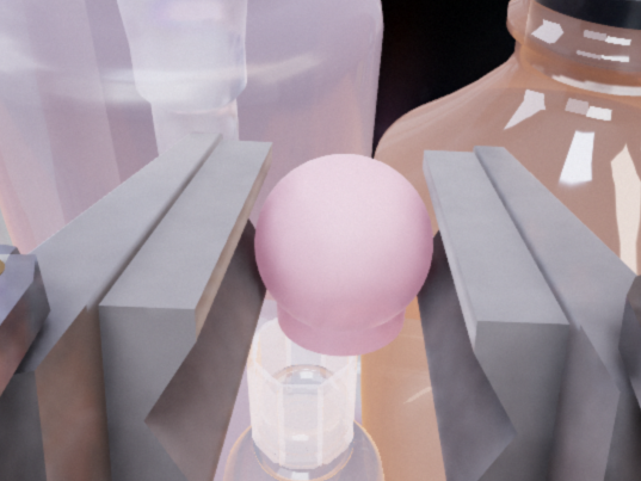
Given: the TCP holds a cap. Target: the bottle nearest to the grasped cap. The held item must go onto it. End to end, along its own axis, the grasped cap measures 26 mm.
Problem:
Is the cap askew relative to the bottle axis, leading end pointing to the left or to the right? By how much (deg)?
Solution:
left, 1°
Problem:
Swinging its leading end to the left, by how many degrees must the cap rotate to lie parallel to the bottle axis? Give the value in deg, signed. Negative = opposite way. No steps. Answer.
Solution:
-1
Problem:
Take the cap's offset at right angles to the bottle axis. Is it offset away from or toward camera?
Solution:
Toward
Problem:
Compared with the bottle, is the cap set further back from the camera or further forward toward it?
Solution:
Further forward
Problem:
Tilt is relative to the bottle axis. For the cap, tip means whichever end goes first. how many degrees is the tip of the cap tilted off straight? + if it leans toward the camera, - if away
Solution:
+8°
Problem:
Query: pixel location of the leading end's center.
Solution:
(341, 315)
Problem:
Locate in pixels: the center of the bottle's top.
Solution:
(303, 348)
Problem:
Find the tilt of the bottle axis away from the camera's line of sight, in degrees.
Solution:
42°
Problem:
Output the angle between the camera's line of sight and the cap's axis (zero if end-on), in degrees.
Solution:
52°
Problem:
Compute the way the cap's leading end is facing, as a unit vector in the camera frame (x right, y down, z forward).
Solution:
[-0.06, 0.86, 0.51]
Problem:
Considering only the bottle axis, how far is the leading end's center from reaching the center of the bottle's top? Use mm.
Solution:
10.7 mm
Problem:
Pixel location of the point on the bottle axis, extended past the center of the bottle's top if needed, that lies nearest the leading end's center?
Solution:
(303, 301)
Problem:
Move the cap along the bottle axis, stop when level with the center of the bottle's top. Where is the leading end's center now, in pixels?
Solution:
(339, 361)
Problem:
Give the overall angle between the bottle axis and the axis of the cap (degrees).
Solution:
8°
